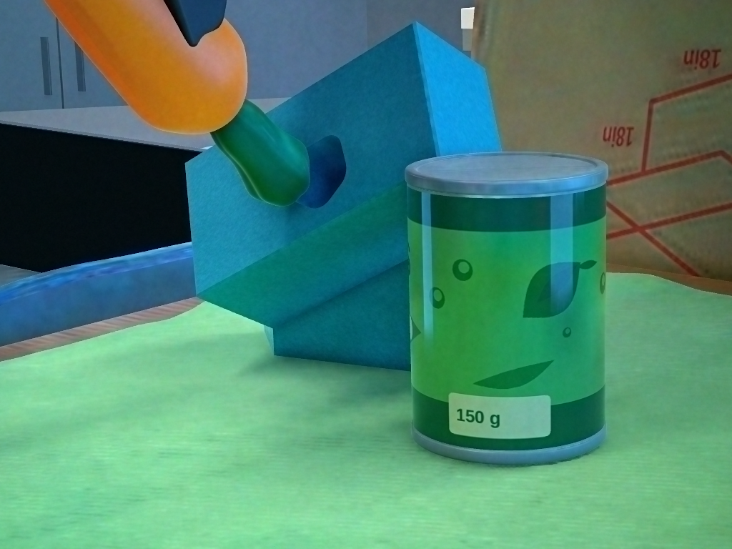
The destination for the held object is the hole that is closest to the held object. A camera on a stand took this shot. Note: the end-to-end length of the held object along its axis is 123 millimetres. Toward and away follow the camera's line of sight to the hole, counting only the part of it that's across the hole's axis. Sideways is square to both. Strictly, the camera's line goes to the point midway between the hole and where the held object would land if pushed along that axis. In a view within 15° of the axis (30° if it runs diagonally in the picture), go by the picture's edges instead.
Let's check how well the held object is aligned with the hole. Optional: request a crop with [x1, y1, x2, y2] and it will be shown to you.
[120, 0, 500, 380]
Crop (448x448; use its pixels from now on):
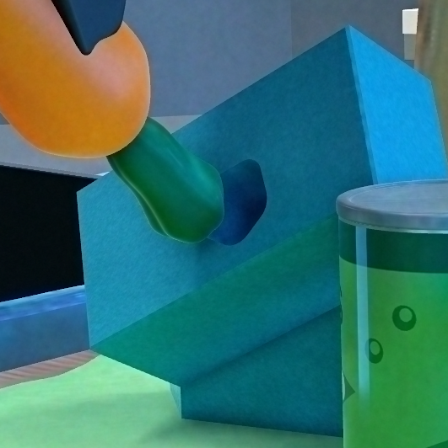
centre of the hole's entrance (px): [233, 202]
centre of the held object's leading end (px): [205, 223]
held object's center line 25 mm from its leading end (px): [137, 146]
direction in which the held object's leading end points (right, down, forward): [0.51, 0.58, 0.63]
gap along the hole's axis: 4.7 mm
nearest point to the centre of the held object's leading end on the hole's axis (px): [219, 194]
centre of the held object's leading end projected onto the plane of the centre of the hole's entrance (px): [220, 231]
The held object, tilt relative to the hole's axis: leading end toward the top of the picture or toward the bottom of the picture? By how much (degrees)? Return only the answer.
17° down
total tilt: 18°
